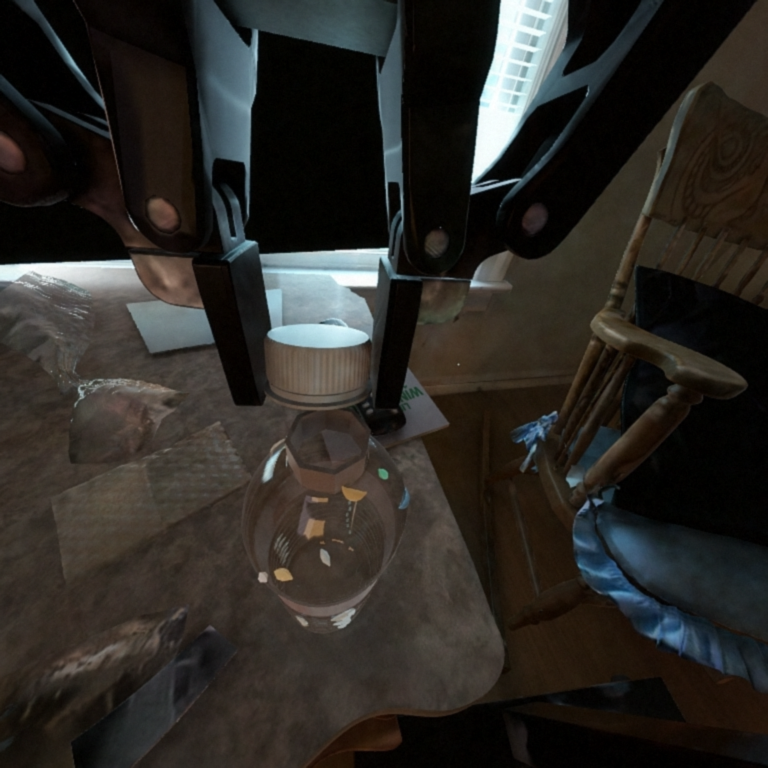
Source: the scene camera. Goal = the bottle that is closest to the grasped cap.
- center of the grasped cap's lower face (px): (320, 386)
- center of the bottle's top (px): (329, 435)
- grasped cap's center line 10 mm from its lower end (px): (320, 353)
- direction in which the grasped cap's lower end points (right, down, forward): [-0.09, 0.92, 0.39]
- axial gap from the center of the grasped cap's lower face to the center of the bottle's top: 8 mm
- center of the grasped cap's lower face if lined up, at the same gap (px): (329, 417)
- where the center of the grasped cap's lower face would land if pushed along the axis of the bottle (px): (320, 404)
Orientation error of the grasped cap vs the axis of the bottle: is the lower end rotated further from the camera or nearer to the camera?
nearer
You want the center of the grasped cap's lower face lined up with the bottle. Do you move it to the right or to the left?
right
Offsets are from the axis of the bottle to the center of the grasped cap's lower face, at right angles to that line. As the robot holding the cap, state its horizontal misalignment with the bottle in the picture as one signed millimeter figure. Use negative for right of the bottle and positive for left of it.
+2 mm
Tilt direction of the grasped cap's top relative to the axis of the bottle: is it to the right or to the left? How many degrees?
1 degree right
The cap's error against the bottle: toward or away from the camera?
Away
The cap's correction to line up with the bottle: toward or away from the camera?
Toward
